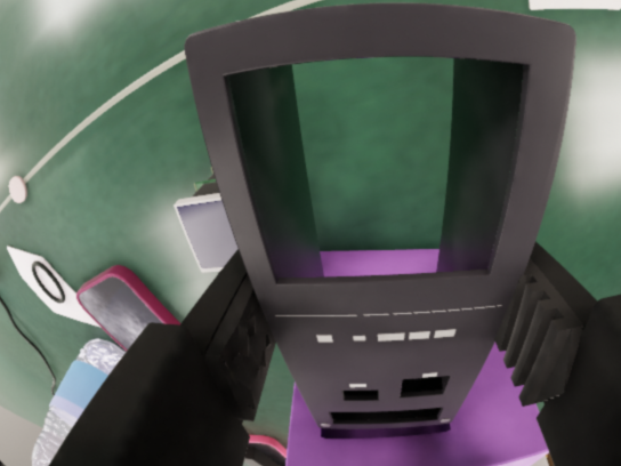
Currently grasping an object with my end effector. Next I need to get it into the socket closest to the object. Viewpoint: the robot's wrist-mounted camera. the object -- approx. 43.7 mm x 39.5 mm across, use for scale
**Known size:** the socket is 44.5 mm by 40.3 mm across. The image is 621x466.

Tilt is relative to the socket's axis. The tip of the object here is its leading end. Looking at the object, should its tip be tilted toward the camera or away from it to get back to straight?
toward

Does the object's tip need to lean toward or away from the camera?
It needs to lean toward the camera.

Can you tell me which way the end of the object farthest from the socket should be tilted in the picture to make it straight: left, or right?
Right

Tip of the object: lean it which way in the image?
Left

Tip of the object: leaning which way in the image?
Right

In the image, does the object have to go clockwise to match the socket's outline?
No.

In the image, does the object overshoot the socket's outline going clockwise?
Yes.
